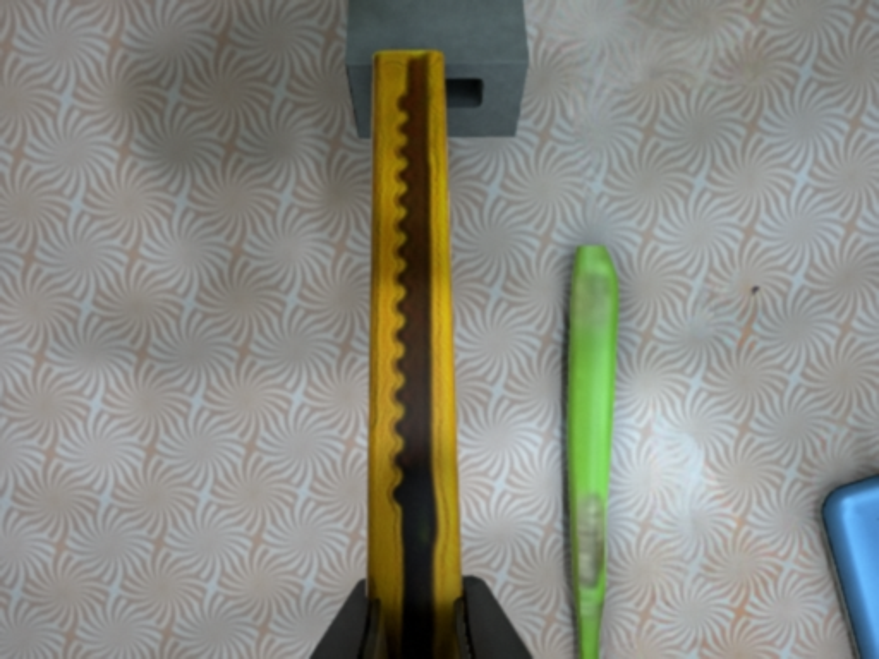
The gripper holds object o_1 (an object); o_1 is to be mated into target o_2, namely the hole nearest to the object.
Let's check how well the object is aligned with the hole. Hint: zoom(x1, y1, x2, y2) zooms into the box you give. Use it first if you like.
zoom(190, 0, 580, 390)
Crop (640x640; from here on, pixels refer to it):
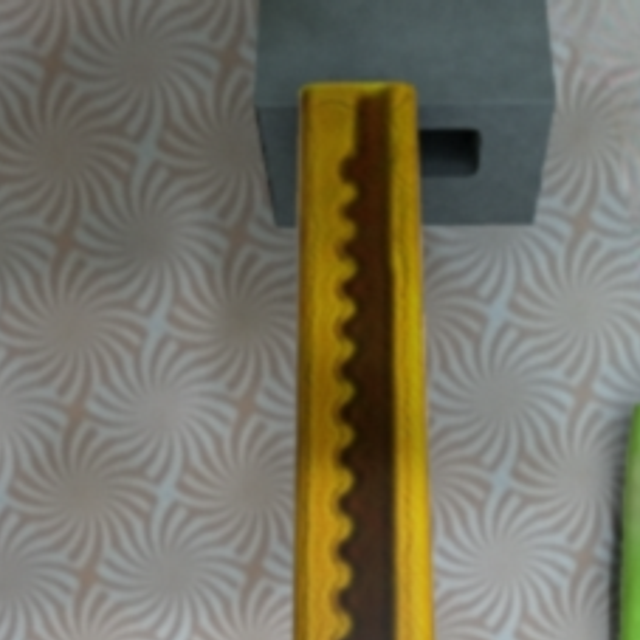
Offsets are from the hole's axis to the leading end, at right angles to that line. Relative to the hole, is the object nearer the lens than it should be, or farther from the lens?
Nearer
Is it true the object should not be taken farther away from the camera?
No
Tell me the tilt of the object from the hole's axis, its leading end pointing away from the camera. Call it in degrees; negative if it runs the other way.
-5
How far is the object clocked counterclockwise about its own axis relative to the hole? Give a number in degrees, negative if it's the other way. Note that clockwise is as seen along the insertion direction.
0
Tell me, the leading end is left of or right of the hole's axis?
left
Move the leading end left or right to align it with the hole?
right
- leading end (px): x=358, y=101
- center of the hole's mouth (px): x=425, y=153
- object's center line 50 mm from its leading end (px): x=362, y=487
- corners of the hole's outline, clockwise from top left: x=370, y=129, x=482, y=128, x=477, y=176, x=372, y=177
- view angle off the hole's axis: 45 degrees
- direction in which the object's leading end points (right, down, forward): [-0.02, -0.95, 0.31]
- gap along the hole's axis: 3.7 mm
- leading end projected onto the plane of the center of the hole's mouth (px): x=358, y=79
